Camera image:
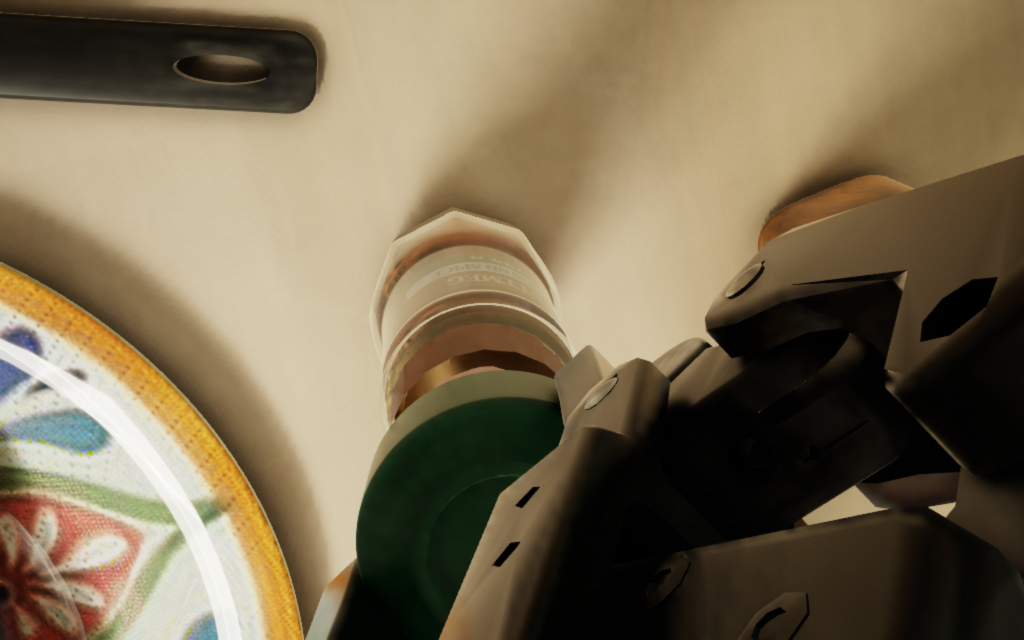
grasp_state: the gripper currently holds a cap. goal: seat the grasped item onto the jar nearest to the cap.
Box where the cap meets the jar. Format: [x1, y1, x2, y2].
[300, 200, 740, 640]
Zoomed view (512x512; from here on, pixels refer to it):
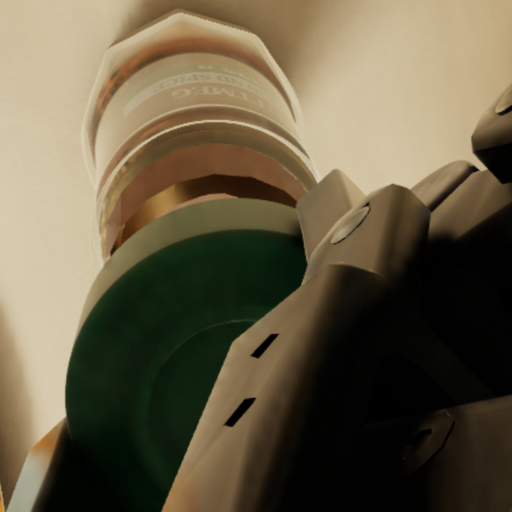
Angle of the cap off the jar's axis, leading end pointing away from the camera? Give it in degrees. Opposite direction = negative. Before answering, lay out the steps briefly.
If it were straight, the cap would be seen about 25° from end-on
It's seen about 23° from end-on
Its tail end leans 25 - 23 = 2° closer to the camera, so its leading end points farther from the camera
=> 2
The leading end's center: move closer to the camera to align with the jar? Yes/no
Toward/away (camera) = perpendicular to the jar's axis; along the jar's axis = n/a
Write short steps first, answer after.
Leading end at (234,348), jar at (219,288)
Gap along the axis ≈ 33.0 mm
Pushed straight on, it lands at (217,256)
Its miss has a component of 31.4 px closer to the camera
Scale that way ≈ 6.17 px/mm
Offset = 31.4 / 6.17 = 5.1 mm
=> no
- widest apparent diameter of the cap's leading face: 315 px
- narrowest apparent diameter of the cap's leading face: 292 px
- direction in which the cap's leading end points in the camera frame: [-0.06, -0.24, 0.97]
